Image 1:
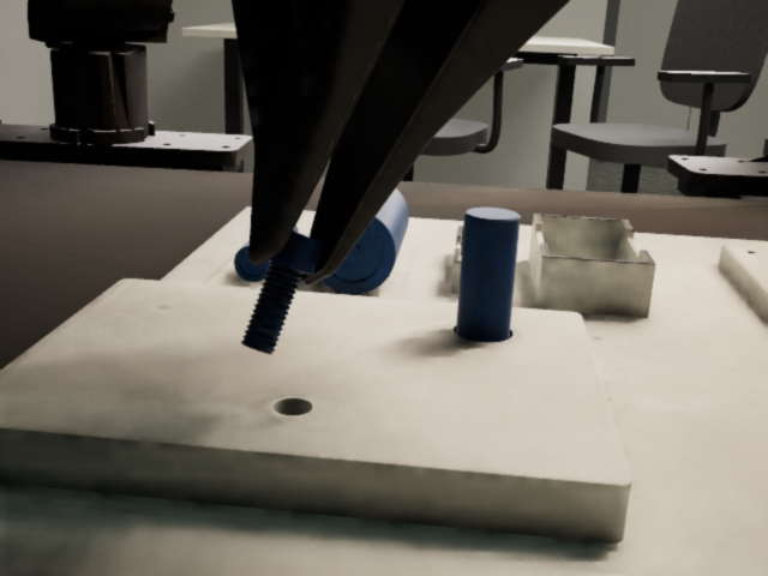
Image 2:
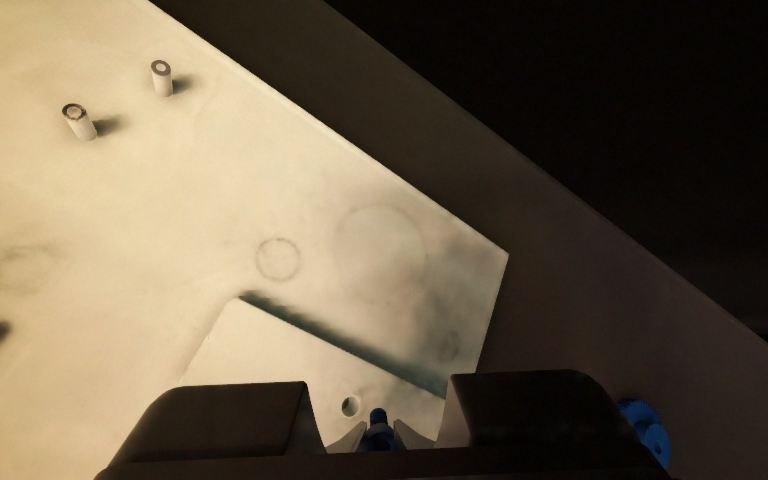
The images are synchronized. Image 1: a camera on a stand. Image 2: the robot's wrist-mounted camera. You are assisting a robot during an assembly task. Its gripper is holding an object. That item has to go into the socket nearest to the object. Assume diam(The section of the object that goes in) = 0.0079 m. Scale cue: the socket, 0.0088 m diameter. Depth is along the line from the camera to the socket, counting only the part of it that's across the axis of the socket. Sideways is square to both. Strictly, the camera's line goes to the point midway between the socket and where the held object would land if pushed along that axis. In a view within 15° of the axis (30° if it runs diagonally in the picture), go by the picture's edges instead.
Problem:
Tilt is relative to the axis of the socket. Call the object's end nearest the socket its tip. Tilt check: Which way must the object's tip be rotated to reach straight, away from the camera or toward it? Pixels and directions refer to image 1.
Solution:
The tip must be rotated 16° away from the camera.
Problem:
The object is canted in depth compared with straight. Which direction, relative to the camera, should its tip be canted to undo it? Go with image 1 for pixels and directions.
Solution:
Away from the camera
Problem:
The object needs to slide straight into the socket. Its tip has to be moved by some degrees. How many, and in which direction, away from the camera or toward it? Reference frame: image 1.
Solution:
16 degrees, away from the camera.
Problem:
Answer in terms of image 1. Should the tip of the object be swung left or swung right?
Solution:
It should be swung right.
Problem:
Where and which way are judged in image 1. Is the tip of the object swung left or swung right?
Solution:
It's swung left.
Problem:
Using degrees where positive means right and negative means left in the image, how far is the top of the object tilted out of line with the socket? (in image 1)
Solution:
20°
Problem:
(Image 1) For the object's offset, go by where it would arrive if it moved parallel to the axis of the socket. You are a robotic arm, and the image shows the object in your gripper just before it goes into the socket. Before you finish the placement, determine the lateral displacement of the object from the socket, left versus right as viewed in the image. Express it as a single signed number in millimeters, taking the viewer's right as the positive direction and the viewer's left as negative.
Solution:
-8 mm
